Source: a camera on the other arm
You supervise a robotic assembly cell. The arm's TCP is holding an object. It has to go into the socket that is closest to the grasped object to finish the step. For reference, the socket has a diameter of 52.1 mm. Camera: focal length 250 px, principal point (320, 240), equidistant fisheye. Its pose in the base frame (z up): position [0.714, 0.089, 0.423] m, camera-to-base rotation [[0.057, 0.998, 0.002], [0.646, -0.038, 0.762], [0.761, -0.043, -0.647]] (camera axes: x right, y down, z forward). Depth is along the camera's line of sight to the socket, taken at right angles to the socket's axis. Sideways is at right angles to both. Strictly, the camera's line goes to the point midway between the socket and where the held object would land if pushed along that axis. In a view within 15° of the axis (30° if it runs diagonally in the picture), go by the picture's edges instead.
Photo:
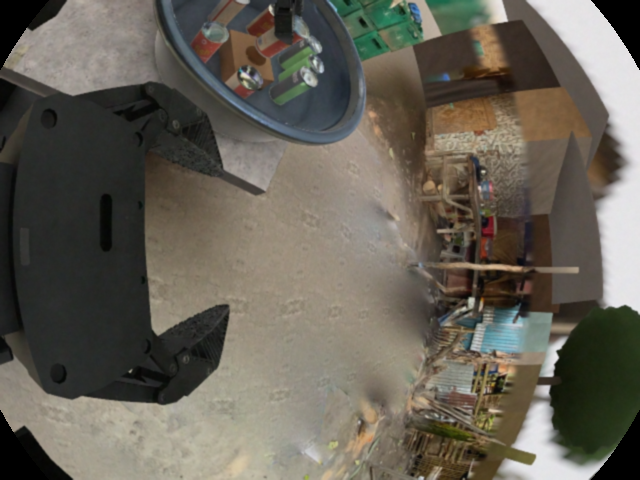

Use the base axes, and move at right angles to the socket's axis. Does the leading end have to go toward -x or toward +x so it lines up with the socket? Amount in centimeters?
Unclear from this view: somewhere between 1.30 cm -x and 0.00 cm. A closer look or another angle would help.
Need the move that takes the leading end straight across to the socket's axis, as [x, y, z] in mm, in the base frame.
[-7.5, 6.9, 0.0]
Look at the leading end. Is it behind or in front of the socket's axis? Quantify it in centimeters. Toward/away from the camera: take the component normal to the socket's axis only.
Hard to tell from this view: probably between 2.00 cm in front and 0.50 cm in front. A closer look or another angle would help.
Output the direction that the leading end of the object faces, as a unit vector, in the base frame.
[-0.01, -0.10, -0.99]
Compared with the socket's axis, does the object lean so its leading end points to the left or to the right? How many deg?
5° left
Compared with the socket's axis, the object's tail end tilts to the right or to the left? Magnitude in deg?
5° right
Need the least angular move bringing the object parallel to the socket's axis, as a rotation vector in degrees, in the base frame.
[6, -1, 0]
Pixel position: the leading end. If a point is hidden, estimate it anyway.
(264, 47)
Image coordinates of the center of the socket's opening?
(256, 55)
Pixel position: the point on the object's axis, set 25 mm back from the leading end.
(273, 41)
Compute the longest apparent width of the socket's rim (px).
24
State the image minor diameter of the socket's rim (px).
15
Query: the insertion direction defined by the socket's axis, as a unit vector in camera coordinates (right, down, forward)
[-0.76, 0.04, 0.65]
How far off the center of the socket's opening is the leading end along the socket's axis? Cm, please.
Hard to tell at this size: roughly 2.60 to 8.30 cm. A closer look would settle it.
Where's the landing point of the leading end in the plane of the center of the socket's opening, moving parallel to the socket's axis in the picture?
(253, 56)
